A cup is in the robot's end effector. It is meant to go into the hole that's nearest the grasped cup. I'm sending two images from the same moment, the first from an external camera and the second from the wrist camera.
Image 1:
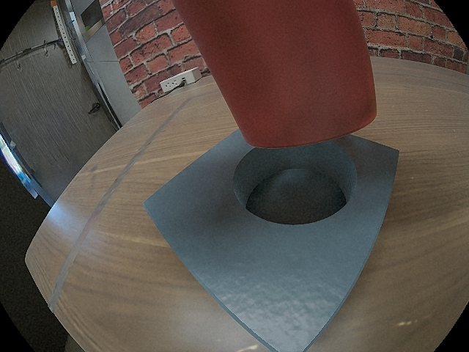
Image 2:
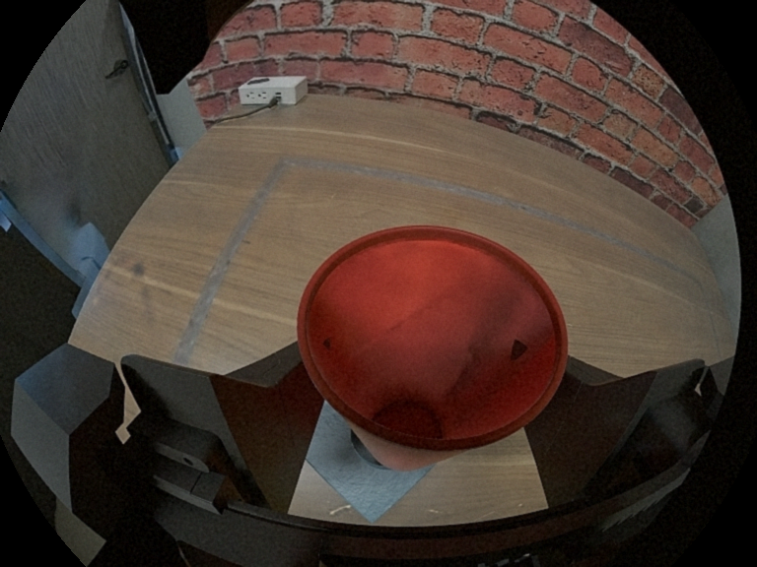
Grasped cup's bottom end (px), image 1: (309, 120)
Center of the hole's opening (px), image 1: (294, 169)
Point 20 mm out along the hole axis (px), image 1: (290, 130)
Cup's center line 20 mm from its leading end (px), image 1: (293, 68)
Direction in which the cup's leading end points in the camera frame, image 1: [0.36, 0.84, 0.40]
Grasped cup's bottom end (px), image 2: (404, 435)
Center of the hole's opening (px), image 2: (389, 433)
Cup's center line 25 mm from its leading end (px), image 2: (407, 425)
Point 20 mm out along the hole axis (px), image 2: (393, 434)
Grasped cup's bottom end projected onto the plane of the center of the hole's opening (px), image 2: (399, 434)
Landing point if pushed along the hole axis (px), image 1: (310, 167)
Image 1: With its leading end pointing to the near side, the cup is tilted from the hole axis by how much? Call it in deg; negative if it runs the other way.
14
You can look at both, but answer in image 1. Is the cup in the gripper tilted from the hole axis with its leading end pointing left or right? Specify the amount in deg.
10° right
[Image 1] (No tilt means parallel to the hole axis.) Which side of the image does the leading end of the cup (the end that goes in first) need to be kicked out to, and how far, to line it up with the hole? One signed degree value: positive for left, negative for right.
10°
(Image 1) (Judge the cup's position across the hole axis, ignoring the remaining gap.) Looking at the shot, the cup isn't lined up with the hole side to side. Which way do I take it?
Left
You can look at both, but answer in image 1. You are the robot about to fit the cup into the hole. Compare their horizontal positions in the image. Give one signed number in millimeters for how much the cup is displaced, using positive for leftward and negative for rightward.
-7.5 mm
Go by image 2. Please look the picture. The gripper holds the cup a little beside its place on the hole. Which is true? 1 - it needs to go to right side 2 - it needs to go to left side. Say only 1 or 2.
2
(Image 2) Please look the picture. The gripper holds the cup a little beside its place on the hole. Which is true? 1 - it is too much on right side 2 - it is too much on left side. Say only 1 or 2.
1
